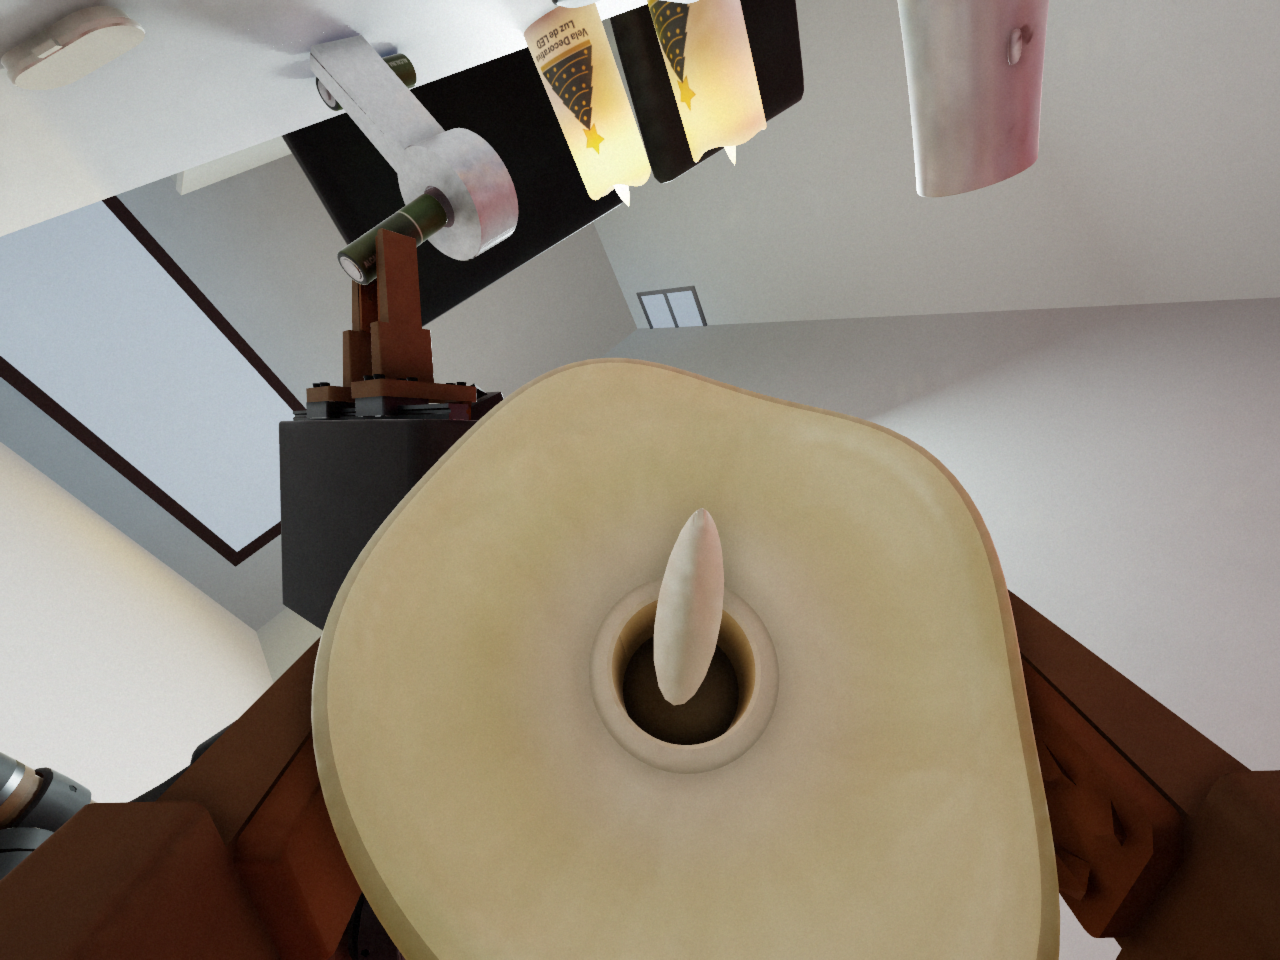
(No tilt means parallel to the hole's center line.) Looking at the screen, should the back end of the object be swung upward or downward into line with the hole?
upward

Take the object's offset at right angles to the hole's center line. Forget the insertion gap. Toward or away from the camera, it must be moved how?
Away from the camera

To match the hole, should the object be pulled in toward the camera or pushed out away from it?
Pushed out
